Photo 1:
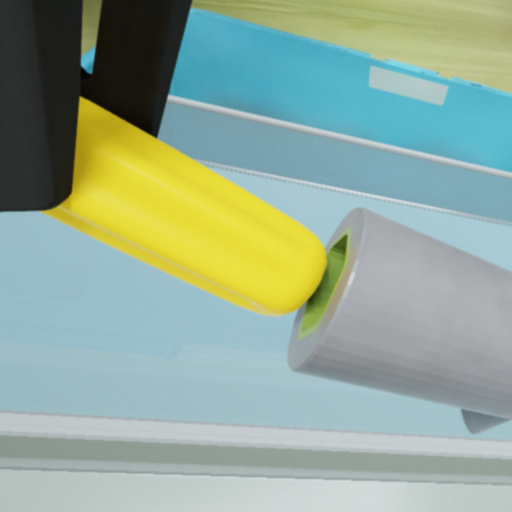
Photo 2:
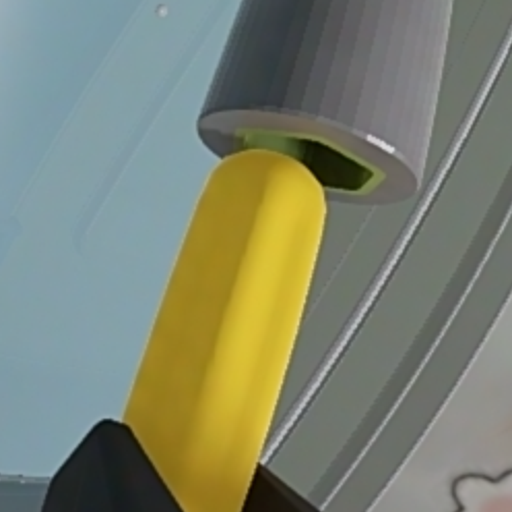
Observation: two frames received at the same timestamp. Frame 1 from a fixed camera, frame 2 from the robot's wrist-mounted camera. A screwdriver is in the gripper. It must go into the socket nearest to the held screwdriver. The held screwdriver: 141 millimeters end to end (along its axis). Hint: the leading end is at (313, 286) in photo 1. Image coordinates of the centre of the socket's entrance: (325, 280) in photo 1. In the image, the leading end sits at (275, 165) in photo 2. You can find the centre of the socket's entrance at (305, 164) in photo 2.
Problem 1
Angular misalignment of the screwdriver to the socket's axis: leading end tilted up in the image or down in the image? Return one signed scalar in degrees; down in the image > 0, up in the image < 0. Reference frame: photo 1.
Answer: 9
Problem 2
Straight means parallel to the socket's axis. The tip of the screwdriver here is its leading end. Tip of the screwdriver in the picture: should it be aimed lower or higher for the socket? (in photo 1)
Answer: higher
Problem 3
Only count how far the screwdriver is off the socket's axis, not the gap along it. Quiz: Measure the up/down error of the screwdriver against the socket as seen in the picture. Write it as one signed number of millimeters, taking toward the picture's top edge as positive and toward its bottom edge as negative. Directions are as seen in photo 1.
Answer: -1.6 mm
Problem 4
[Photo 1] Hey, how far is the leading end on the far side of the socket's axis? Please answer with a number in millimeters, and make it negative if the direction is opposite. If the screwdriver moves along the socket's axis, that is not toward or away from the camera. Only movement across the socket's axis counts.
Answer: 4.3
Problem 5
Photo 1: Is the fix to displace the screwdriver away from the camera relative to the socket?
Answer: No
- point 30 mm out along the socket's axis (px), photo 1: (153, 224)
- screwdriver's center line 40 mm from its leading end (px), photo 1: (105, 175)
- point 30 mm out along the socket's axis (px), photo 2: (241, 377)
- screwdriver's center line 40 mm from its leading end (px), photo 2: (186, 448)
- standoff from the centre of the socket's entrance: 0.8 mm
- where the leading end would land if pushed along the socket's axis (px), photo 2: (276, 160)
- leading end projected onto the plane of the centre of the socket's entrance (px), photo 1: (317, 287)
